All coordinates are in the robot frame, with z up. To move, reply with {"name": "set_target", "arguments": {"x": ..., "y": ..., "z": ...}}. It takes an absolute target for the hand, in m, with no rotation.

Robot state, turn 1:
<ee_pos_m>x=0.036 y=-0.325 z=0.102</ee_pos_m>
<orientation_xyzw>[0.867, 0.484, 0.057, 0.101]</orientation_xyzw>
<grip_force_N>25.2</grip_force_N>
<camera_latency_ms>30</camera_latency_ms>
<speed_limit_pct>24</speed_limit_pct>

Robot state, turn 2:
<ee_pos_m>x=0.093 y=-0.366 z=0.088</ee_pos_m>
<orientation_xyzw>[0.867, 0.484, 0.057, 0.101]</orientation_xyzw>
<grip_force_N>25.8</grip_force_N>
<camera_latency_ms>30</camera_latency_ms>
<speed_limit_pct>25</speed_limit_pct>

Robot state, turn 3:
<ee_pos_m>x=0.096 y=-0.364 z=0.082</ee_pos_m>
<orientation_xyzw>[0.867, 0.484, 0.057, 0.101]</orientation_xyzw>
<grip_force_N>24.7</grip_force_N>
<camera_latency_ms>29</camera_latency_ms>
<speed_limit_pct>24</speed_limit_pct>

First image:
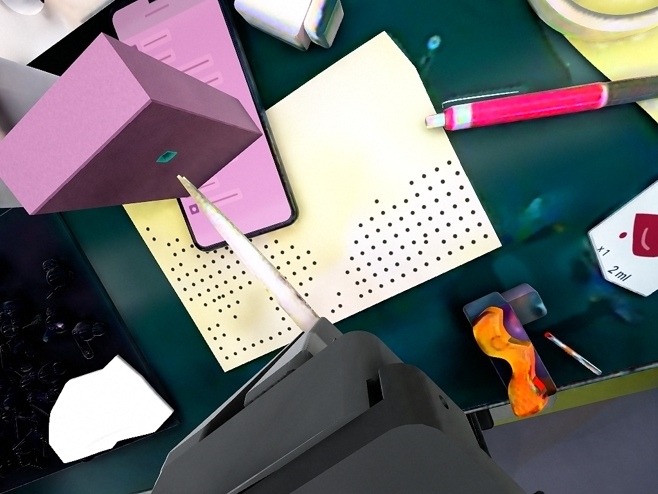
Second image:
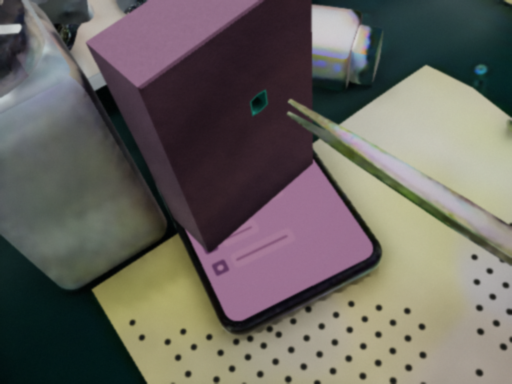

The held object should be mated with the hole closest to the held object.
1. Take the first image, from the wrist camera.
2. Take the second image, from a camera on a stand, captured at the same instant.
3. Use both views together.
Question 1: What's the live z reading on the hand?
0.082
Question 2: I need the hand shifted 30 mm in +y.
{"name": "set_target", "arguments": {"x": 0.096, "y": -0.334, "z": 0.082}}
